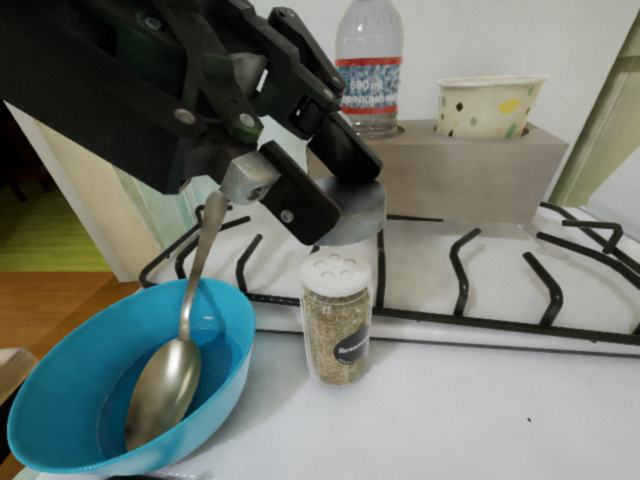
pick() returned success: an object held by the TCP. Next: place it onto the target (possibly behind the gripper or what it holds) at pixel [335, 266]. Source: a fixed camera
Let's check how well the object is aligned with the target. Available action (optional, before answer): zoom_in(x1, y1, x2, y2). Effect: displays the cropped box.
zoom_in(250, 160, 430, 340)
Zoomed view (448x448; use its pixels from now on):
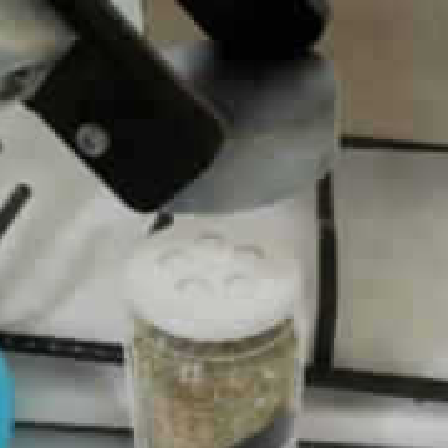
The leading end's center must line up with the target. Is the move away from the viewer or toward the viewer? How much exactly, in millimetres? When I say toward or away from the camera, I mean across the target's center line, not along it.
away, 0.3 mm
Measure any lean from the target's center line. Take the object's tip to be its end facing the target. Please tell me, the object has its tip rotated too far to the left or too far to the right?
Too far to the right.
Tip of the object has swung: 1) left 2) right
2
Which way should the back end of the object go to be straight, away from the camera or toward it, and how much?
Away from the camera, 3 degrees.
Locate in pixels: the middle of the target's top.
(213, 265)
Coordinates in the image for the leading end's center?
(219, 148)
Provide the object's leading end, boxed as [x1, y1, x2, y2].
[106, 95, 338, 217]
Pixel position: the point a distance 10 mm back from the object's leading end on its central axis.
(215, 101)
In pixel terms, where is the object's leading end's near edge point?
(221, 217)
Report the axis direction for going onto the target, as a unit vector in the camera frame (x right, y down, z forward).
[0.04, 0.84, 0.54]
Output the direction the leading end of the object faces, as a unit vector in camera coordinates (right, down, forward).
[0.13, 0.81, 0.57]
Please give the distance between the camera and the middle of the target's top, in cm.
14.1 cm
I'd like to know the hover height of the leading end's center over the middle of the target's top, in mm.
29.3 mm
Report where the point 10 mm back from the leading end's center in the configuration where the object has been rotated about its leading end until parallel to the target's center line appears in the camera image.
(219, 100)
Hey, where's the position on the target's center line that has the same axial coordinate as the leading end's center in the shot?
(211, 147)
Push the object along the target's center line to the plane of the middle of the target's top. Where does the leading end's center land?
(220, 266)
